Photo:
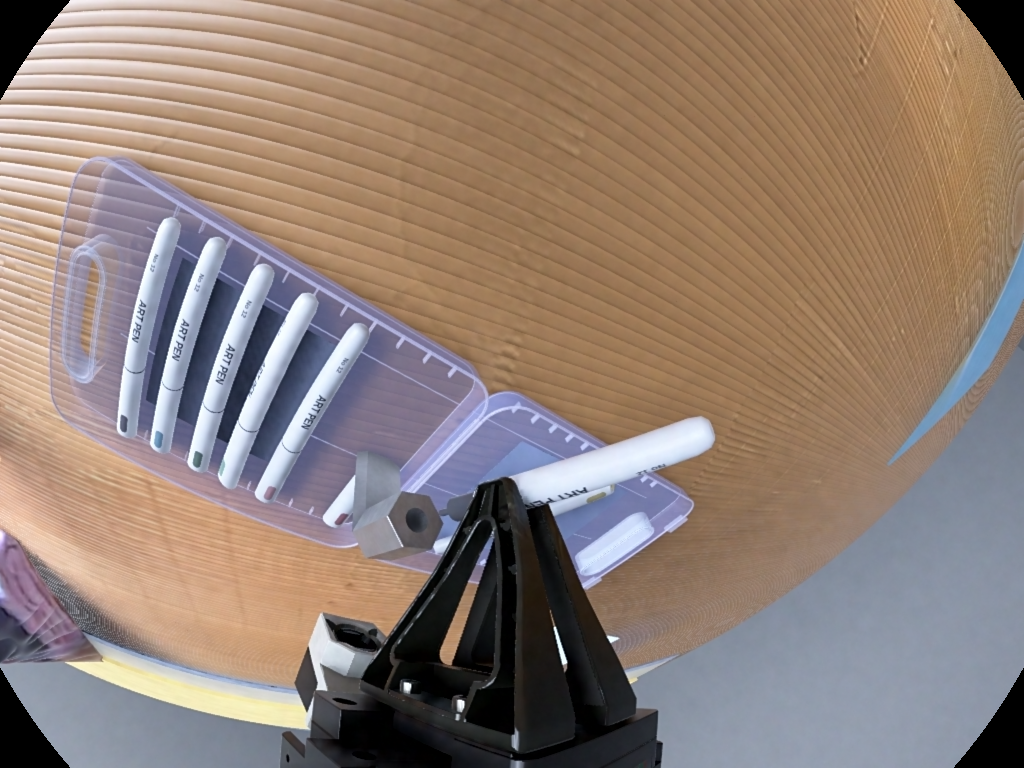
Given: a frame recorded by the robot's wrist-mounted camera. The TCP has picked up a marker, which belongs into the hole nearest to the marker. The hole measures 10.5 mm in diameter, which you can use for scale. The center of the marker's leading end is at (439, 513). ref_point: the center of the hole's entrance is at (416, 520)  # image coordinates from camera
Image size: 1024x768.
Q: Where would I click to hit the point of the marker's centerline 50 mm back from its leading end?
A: (546, 486)
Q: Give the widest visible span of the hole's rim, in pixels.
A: 26 px
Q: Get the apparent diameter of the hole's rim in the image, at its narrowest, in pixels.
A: 21 px
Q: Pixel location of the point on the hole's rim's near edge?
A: (406, 524)
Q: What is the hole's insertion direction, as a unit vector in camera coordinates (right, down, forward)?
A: [-0.68, 0.46, 0.57]
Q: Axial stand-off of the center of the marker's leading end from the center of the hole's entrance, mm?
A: 13 mm
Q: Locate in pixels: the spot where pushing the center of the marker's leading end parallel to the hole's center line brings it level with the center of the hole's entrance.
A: (421, 520)
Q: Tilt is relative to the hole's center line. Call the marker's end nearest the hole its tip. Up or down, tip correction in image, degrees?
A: Down 6°
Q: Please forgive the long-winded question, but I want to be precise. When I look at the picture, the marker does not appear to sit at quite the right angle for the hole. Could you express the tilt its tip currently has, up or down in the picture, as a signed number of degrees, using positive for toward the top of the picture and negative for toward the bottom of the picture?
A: +6°
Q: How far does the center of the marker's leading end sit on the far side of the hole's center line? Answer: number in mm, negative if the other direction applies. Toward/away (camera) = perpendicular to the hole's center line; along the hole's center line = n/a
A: +2
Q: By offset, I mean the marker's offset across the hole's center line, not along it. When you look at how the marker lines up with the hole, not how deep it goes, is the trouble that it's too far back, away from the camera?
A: Yes
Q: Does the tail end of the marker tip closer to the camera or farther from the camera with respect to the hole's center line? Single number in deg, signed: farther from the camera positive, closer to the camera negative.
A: +3
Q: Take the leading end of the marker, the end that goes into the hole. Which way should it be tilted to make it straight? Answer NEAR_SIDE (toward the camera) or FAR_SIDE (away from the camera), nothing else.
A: FAR_SIDE
